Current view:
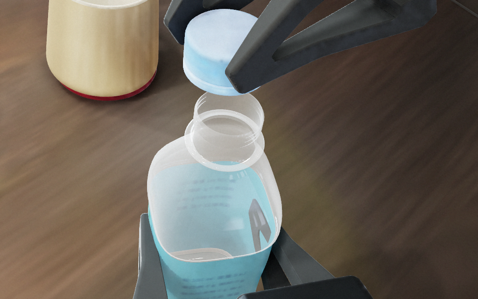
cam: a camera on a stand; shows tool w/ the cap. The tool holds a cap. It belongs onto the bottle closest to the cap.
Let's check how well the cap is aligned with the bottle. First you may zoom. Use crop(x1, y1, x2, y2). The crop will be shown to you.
crop(140, 20, 290, 170)
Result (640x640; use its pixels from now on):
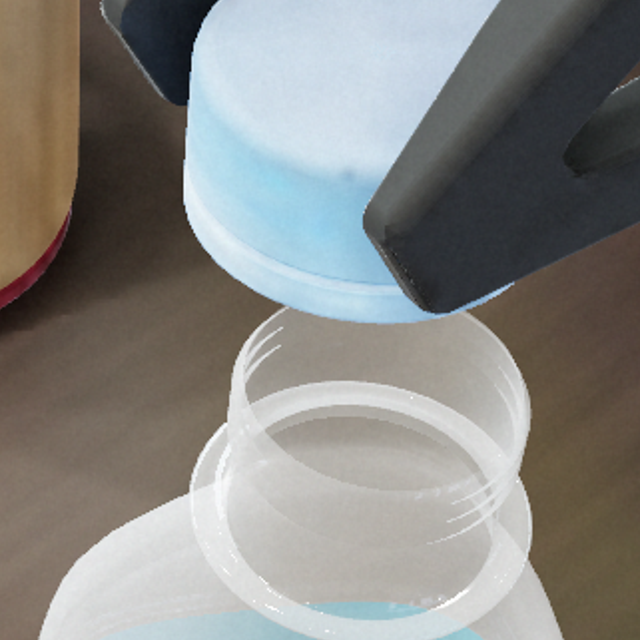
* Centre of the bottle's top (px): (385, 388)
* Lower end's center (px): (365, 205)
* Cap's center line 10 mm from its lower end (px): (376, 110)
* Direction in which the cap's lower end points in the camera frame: [-0.10, 0.69, 0.71]
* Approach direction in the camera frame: [-0.15, 0.65, 0.75]
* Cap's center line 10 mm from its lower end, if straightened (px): (381, 115)
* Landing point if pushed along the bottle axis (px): (335, 372)

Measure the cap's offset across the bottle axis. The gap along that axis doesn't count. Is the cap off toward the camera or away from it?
away

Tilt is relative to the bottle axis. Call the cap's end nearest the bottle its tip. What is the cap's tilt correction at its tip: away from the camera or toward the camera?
The tip needs 3° away from the camera.

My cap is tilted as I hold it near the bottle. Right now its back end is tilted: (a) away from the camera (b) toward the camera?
a

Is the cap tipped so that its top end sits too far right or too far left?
left
